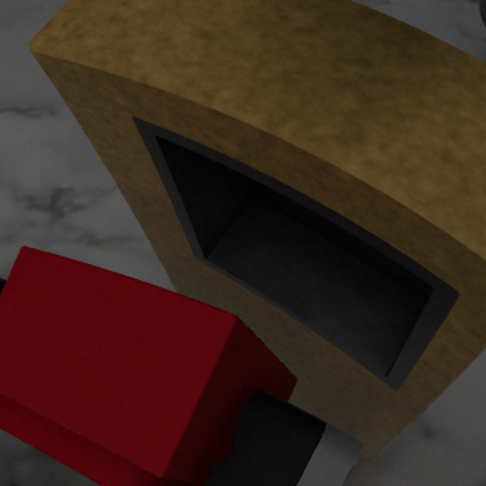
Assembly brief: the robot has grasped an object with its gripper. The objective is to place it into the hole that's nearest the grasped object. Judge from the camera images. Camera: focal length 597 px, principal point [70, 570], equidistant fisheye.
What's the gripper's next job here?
Tilt the object's tail end 11 degrees to the left and 4 degrees nearer to the camera, pivoting on its leading end. Twist it 9 degrees clockwise, as seen from its tail end. Move the object 9.1 mm to the right and 8.1 mm nearer to the camera. Then push it straight in.

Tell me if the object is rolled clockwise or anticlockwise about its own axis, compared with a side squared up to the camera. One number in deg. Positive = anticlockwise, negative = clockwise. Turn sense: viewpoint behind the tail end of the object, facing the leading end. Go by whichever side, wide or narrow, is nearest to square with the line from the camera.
29

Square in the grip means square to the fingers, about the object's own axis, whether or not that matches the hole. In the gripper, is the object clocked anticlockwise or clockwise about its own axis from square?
Anticlockwise

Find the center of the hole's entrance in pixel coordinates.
[292, 266]

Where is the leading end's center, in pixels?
[172, 311]

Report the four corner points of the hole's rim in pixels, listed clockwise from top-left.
[154, 134], [434, 288], [386, 377], [204, 259]

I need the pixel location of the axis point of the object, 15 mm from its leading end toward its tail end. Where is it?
[128, 408]

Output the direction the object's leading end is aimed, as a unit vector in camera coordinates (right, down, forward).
[0.39, -0.86, -0.34]

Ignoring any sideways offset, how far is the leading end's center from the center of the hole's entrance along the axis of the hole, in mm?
13.1 mm

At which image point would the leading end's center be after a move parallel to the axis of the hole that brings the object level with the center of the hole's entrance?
[225, 241]

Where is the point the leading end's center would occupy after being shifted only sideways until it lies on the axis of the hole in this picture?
[235, 343]

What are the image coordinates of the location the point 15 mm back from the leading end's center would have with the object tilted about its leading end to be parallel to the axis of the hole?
[109, 397]
